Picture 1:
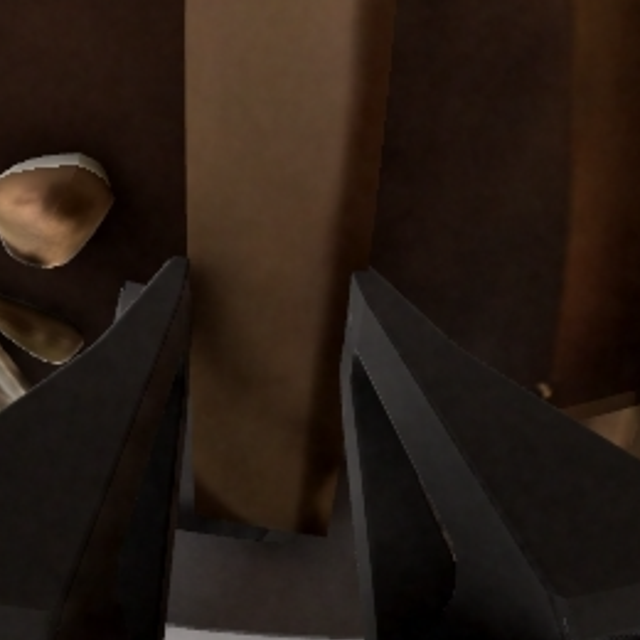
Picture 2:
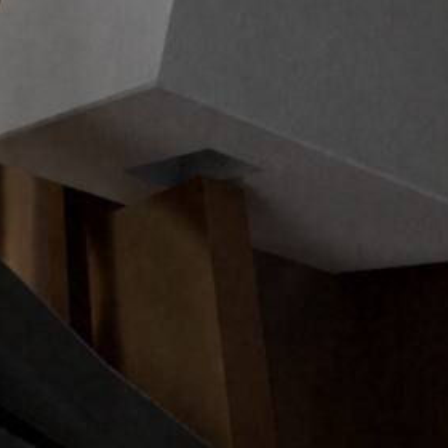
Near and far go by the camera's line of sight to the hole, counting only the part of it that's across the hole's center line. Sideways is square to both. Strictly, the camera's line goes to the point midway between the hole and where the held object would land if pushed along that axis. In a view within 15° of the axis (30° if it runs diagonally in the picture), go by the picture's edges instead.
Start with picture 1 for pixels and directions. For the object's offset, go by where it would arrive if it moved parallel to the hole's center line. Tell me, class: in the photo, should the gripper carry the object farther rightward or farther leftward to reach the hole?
It should carry it farther leftward.
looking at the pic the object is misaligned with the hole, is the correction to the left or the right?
to the left
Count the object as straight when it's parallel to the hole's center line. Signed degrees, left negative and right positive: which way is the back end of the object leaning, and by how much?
-17°
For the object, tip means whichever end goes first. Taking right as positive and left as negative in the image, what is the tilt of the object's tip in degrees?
17°
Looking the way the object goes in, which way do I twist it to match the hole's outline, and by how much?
Counterclockwise, 14°
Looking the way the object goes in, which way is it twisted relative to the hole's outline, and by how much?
Clockwise, 14°
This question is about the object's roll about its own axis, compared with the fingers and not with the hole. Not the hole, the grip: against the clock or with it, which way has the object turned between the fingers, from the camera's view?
with
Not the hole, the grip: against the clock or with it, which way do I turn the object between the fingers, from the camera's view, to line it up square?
against
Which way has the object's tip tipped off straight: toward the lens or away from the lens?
Toward the lens, by 2°.
